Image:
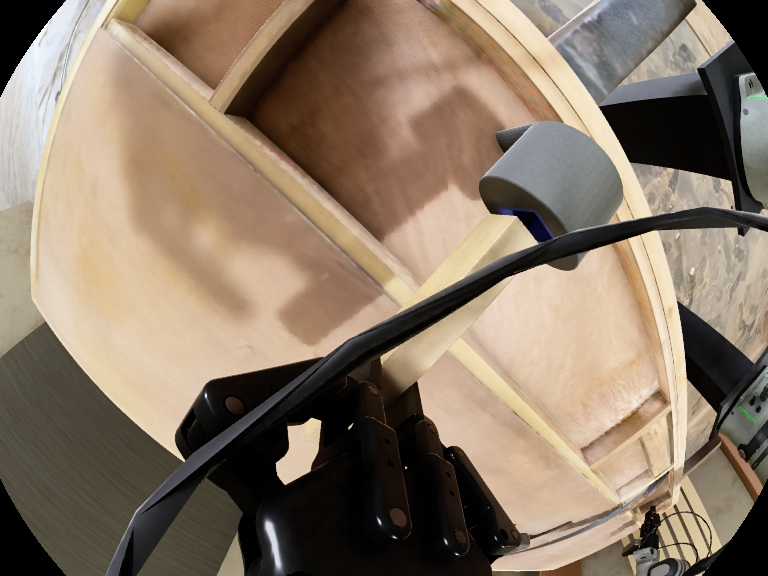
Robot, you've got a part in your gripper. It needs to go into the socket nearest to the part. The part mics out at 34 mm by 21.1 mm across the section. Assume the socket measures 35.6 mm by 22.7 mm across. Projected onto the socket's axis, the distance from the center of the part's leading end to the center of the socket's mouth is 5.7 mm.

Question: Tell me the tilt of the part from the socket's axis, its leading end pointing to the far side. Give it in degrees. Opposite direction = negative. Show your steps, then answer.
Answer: If it were straight, the part would be seen about 71° from end-on
It's seen about 72° from end-on
Its tail end leans 72 - 71 = 1° to the far side, so its leading end points to the near side
Final answer: -1

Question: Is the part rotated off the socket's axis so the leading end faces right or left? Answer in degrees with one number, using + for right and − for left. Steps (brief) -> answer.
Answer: Leading end at (512, 228)
50 mm back along its center line: (451, 297)
If it were straight, that would be at (450, 296)
The difference has a component of 1.8 px right
At about 1.9 px/mm, that's 1.8 / 1.9 = 0.9 mm
Its tail end leans asin(0.9 / 50) = 1° that way, so its leading end points left
Final answer: -1

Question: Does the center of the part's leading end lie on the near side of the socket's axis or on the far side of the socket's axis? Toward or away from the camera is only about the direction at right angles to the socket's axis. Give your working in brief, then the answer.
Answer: Leading end at (512, 228), socket at (526, 226)
Gap along the axis ≈ 5.7 mm
Pushed straight in, it lands at (518, 220)
Its miss has a component of 1.6 px to the far side
Scale that way ≈ 0.64 px/mm
Offset = 1.6 / 0.64 = 2.5 mm
Final answer: far side
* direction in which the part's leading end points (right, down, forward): [0.67, -0.74, -0.12]
